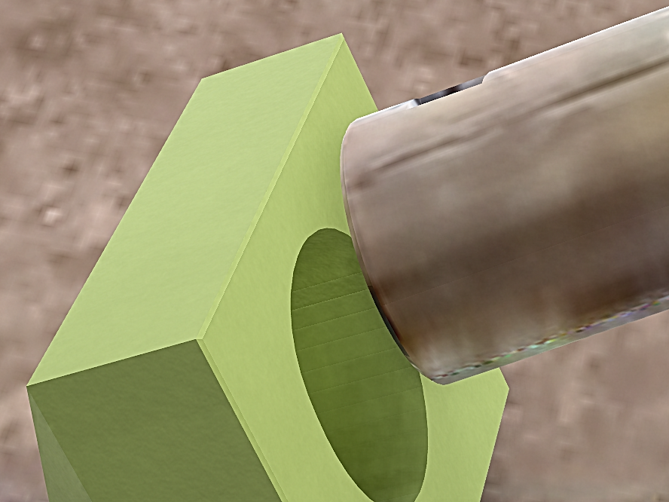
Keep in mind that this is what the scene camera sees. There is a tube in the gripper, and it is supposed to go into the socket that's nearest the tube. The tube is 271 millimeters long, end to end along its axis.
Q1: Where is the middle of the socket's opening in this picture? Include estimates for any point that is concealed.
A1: (362,370)
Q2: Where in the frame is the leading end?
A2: (394,255)
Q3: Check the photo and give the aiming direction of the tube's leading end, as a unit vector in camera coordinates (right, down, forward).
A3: [-0.90, 0.32, 0.30]
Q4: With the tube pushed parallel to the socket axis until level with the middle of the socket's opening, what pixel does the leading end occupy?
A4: (368,263)
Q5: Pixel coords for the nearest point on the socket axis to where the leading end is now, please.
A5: (389,363)
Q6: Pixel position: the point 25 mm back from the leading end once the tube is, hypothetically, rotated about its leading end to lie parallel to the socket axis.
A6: (495,227)
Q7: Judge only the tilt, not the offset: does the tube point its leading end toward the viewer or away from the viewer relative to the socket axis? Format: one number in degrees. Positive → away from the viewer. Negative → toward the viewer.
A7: -5
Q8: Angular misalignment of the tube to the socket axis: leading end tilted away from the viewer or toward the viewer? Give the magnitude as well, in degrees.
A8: 5° toward
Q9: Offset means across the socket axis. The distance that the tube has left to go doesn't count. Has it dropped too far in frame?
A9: No
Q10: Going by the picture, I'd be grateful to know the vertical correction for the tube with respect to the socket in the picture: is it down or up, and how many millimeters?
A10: Down, 22.7 mm
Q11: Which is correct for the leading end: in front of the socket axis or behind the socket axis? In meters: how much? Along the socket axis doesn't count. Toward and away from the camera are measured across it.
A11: 0.0205 m behind
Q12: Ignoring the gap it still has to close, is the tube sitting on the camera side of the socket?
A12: No
